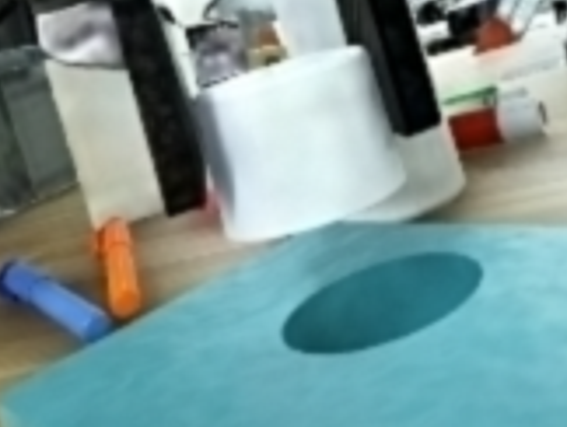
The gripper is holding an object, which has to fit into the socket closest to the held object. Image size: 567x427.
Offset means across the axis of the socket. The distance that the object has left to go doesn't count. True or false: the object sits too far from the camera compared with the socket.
True
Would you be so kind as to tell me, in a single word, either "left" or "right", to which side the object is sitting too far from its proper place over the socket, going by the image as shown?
left
